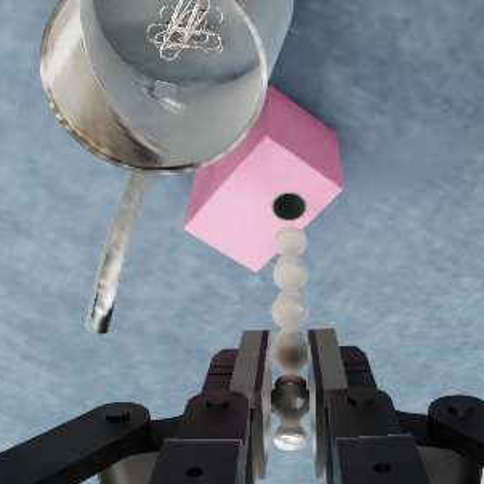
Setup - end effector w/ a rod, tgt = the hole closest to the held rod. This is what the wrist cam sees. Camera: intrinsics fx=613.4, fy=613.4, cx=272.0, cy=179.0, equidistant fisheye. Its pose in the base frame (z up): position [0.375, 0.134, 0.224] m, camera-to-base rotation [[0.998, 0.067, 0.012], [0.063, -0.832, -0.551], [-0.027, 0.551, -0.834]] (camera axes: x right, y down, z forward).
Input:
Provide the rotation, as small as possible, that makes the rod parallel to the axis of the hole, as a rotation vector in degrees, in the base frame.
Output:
[-1, 0, 0]
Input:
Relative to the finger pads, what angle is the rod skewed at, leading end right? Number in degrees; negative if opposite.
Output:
1
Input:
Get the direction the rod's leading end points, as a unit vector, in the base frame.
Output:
[-0.01, 0.02, -1.00]
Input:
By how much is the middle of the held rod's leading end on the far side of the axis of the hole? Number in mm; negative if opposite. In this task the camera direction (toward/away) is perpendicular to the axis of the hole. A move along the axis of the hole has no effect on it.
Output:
-3
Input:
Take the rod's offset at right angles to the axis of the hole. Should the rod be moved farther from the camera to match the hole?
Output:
Yes
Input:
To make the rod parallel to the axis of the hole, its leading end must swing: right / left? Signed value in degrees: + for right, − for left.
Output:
0
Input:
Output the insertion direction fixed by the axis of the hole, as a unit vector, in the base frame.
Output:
[0.00, 0.00, -1.00]
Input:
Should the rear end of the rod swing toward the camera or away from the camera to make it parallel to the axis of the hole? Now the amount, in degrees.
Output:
1° toward
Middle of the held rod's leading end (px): (290, 237)
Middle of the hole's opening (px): (289, 206)
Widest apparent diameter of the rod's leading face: 32 px
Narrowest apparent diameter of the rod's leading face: 25 px
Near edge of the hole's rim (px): (289, 193)
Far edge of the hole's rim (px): (289, 219)
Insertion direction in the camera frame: [0.03, -0.55, 0.83]
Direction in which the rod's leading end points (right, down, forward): [0.02, -0.57, 0.82]
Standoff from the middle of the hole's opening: 21 mm
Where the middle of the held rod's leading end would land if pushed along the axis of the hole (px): (290, 200)
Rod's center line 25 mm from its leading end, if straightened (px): (289, 288)
